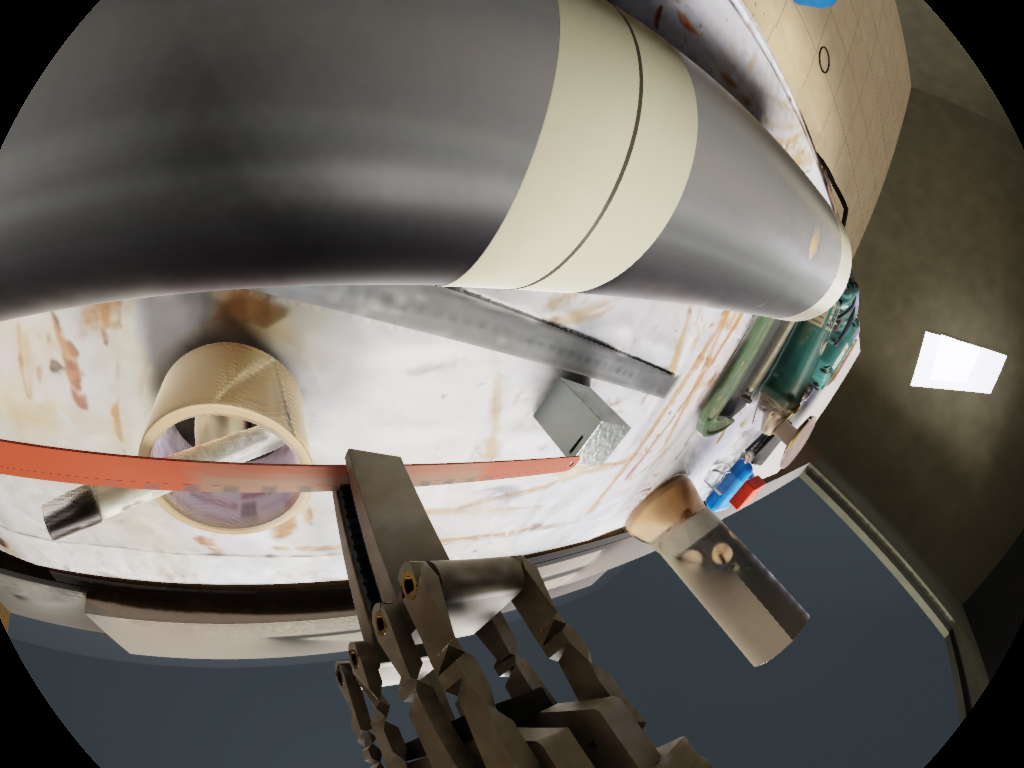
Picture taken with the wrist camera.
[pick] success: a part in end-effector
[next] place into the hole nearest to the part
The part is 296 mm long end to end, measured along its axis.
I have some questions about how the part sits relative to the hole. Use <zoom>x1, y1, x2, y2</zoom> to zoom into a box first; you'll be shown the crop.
<zoom>510, 400, 610, 500</zoom>
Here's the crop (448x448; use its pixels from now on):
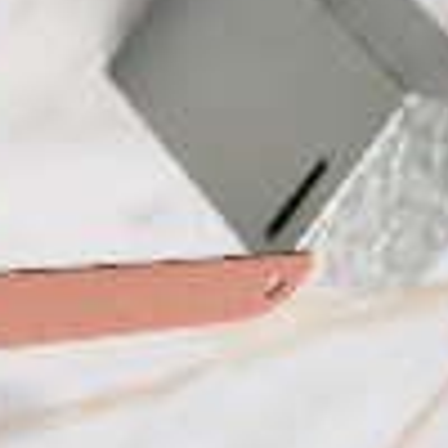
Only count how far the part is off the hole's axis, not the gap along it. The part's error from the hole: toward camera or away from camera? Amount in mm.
Toward camera, 6.7 mm.
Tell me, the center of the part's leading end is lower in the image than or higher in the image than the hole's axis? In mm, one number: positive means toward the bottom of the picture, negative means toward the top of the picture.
11.9
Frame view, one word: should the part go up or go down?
up
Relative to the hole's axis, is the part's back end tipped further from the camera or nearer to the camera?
nearer
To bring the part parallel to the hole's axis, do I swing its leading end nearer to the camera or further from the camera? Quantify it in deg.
nearer, 9°
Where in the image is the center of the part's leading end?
(298, 281)
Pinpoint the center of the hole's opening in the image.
(296, 199)
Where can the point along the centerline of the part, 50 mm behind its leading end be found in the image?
(92, 302)
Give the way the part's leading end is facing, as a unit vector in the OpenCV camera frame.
[0.63, 0.12, 0.77]
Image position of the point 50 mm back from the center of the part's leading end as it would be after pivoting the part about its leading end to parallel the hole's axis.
(48, 258)
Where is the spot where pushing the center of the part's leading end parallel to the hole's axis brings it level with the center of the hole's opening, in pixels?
(323, 283)
